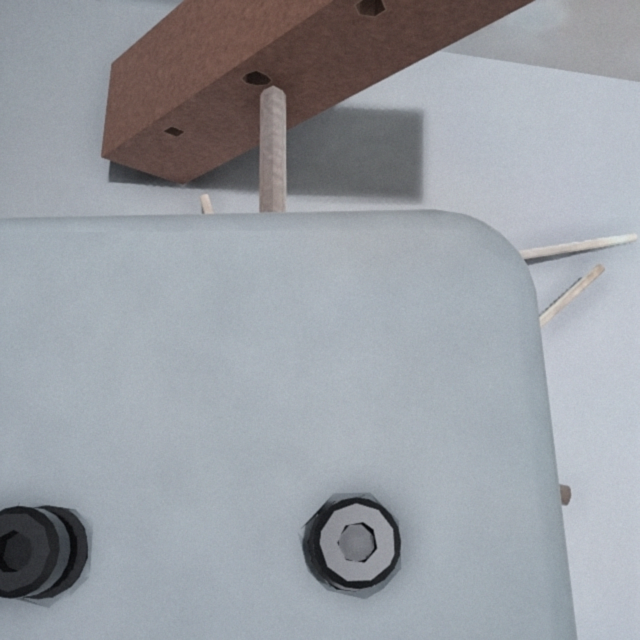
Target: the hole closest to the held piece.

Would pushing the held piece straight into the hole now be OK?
No. Swing the held piece's tail end 3° left and 9° farther from the camera, pivoting on its leading end. Move the held piece 4.9 mm left and 1.2 mm closer to the camera. Then guide it straight in.
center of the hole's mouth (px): x=256, y=79
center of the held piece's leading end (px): x=273, y=94
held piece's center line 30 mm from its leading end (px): x=273, y=187
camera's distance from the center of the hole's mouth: 22.2 cm
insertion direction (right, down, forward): [0.04, -0.97, 0.22]
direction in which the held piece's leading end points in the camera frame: [-0.02, -0.93, 0.36]
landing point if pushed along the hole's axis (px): x=273, y=83
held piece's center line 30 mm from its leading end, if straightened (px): x=266, y=194
